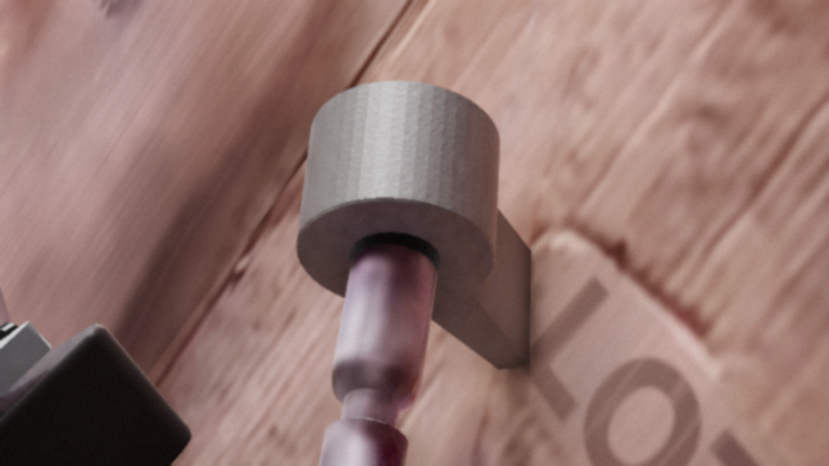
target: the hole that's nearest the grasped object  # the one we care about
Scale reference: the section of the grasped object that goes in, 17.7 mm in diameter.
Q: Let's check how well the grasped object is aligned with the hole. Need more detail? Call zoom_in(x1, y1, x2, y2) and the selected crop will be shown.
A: zoom_in(260, 136, 590, 466)
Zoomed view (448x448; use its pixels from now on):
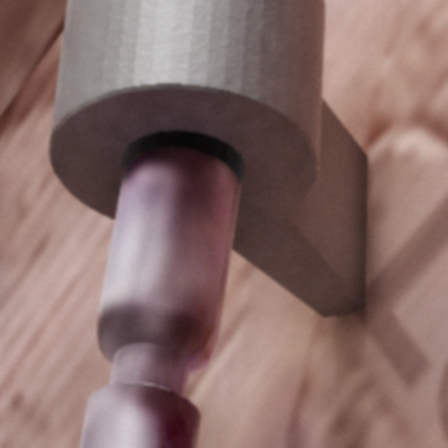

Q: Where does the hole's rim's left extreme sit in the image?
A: [120, 160]

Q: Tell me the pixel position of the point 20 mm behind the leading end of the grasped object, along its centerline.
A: [163, 292]

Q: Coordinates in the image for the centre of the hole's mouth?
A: [183, 165]

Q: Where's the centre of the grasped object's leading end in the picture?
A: [182, 178]

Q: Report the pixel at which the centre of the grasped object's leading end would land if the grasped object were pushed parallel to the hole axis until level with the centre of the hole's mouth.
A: [184, 159]

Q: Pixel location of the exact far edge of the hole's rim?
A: [180, 199]

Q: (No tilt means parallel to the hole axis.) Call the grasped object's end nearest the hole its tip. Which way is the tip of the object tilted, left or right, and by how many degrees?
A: Right, 4 degrees

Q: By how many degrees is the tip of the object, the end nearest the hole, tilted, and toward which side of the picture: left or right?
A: 4° to the right

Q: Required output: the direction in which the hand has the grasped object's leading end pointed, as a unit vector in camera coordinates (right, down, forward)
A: [0.13, -0.81, 0.57]

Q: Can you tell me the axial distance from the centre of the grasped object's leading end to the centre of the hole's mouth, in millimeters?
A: 3.5 mm

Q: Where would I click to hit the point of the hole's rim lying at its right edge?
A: [245, 171]

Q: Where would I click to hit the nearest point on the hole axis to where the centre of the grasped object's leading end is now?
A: [181, 185]

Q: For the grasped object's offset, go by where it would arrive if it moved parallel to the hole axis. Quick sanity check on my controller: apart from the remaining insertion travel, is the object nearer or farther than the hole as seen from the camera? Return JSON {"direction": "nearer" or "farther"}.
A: {"direction": "nearer"}

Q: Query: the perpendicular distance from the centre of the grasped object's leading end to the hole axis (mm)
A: 1.8 mm
